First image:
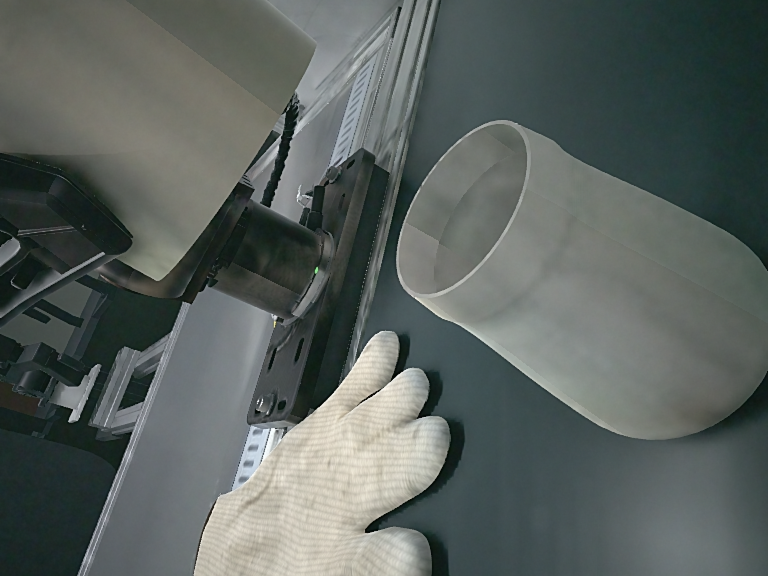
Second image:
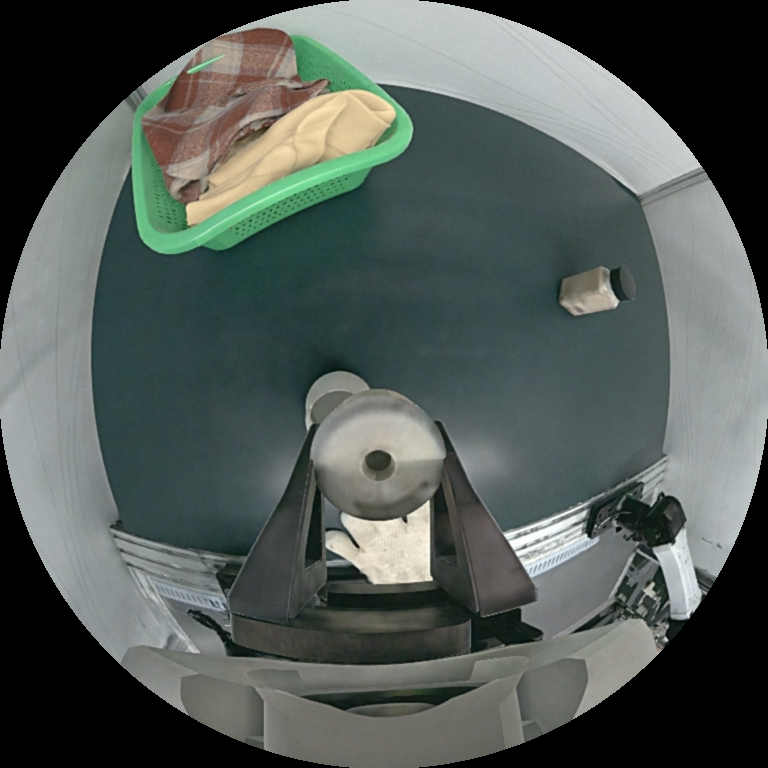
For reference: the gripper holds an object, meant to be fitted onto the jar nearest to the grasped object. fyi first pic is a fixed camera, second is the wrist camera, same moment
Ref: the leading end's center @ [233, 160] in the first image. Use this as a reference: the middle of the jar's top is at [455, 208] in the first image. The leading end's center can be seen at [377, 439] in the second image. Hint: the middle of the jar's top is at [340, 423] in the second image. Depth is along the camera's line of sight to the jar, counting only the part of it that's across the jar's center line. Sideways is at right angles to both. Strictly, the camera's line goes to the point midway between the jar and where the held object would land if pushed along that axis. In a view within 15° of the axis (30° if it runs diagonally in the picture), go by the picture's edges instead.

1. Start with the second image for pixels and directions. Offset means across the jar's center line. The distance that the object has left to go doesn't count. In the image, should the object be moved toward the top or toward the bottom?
Bottom
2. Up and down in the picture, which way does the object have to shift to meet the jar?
Down
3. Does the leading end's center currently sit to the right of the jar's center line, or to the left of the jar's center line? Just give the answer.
Right
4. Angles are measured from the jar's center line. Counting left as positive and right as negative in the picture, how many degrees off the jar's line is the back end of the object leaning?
7.3°
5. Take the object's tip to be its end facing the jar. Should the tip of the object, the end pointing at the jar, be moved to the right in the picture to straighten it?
No
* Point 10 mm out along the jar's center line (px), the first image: [422, 188]
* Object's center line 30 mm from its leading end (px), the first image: [66, 46]
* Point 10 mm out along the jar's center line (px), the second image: [339, 426]
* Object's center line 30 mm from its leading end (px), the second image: [378, 460]
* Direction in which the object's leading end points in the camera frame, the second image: [-0.03, -0.06, 1.00]
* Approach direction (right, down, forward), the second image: [-0.16, -0.07, 0.98]
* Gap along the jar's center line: 51.1 mm
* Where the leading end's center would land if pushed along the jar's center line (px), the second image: [367, 419]
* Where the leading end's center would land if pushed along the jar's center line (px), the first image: [449, 275]
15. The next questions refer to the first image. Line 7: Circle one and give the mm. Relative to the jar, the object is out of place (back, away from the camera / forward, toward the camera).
Forward, toward the camera, 12.6 mm
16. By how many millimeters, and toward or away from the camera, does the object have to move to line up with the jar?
12.6 mm away from the camera.
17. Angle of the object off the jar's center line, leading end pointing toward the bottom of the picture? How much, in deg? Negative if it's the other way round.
6.4
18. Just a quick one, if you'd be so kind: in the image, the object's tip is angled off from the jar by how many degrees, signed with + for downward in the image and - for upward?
+6.4°
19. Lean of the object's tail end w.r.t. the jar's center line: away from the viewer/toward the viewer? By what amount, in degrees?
Away, 3.6°
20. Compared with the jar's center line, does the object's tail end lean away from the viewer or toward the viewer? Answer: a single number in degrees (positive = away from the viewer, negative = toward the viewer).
3.6
